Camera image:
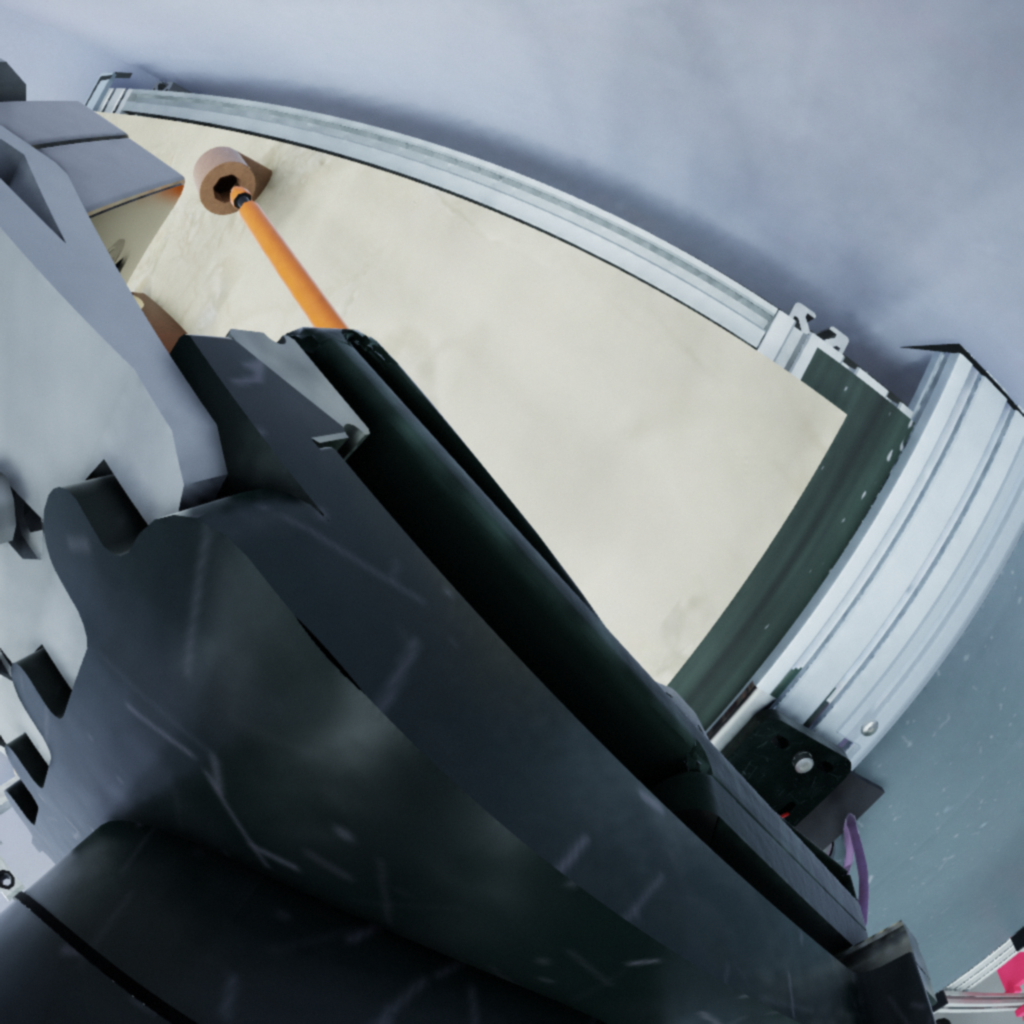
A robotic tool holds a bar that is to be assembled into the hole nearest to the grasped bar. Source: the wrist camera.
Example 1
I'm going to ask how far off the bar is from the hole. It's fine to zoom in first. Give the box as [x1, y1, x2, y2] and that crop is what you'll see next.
[170, 140, 270, 240]
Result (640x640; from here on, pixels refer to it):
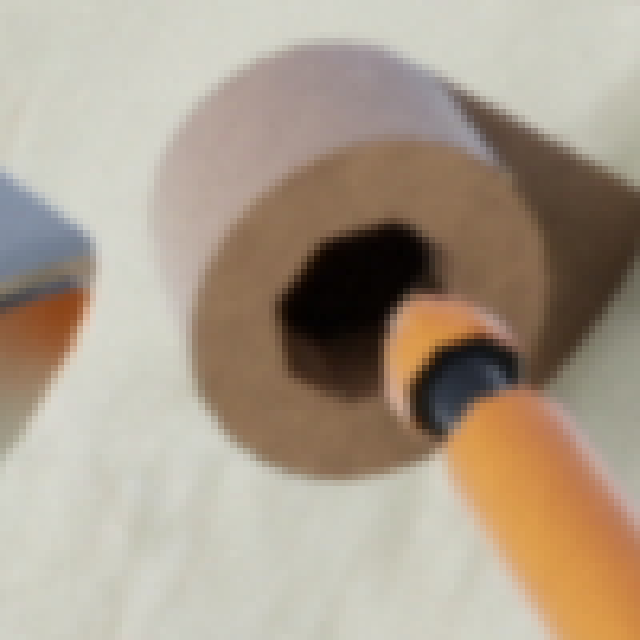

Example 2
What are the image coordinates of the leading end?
(415, 317)

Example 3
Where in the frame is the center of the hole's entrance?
(370, 312)

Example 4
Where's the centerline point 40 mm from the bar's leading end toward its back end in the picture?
(569, 541)

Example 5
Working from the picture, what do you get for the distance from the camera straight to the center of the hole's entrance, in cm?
28.7 cm

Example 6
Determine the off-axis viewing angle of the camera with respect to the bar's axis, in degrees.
30°

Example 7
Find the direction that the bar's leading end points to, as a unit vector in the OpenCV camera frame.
[-0.60, -0.77, 0.22]

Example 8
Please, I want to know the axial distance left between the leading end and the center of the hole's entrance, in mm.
13.4 mm

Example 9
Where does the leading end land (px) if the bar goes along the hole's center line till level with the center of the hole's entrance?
(389, 271)

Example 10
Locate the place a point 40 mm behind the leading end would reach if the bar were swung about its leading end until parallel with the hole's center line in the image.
(510, 484)

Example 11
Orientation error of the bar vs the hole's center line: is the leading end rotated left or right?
left

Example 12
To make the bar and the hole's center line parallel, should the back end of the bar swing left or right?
left

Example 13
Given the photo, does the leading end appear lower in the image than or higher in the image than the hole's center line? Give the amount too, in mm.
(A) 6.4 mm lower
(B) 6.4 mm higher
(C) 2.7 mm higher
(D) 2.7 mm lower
C

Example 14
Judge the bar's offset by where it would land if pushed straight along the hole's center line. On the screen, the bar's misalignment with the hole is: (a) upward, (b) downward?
(a) upward

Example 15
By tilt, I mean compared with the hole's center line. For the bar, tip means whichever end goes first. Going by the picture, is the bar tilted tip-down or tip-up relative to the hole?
tip-up

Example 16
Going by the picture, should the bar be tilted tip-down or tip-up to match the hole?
tip-down
